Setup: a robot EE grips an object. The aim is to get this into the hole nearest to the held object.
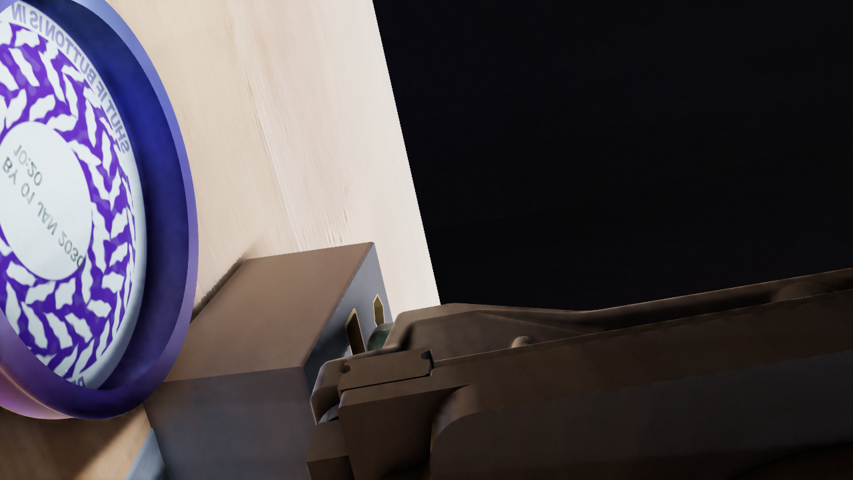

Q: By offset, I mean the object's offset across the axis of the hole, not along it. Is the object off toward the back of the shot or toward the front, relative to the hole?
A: Toward the back
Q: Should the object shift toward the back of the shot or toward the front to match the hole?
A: Toward the front
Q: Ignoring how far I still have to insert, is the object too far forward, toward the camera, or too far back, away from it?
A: It's too far back.
